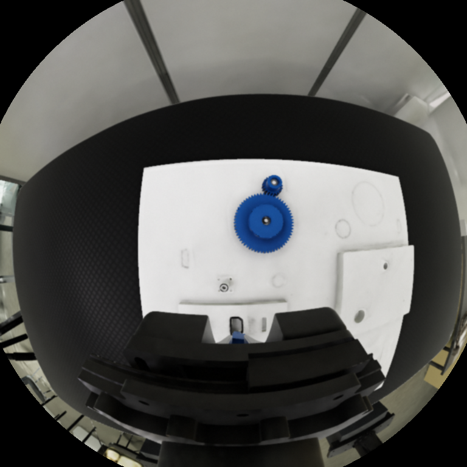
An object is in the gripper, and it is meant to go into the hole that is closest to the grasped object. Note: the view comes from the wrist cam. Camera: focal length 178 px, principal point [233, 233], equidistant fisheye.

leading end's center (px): [237, 339]
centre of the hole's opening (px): [236, 326]
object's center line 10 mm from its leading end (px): [237, 343]
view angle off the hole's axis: 24.8°
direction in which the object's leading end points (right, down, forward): [0.01, 0.22, 0.98]

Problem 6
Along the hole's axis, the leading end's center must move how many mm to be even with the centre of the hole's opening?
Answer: Can't tell exactly at this size: probably 13 to 34 mm. A closer look would settle it.
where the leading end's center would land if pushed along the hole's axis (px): [237, 332]

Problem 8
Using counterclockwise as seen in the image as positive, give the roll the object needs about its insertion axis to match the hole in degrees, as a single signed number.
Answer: 8.6

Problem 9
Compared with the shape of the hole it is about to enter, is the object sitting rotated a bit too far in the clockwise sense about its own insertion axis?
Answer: Yes

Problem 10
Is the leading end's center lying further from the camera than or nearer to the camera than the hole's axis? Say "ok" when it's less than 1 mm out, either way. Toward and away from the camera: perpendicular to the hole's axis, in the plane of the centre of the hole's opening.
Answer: further

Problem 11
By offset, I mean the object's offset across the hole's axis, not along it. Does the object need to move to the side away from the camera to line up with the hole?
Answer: No

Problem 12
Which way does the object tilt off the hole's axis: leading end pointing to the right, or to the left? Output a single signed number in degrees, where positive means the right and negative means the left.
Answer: -0.4

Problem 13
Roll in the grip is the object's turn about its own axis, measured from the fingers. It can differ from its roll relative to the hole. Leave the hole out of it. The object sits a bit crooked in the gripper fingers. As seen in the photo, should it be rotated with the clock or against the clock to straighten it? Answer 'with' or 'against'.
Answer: against

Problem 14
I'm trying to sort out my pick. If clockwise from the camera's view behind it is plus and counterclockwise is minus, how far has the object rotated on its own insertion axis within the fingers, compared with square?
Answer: 8.0°

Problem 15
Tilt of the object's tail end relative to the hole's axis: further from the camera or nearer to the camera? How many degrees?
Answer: 7.5° nearer
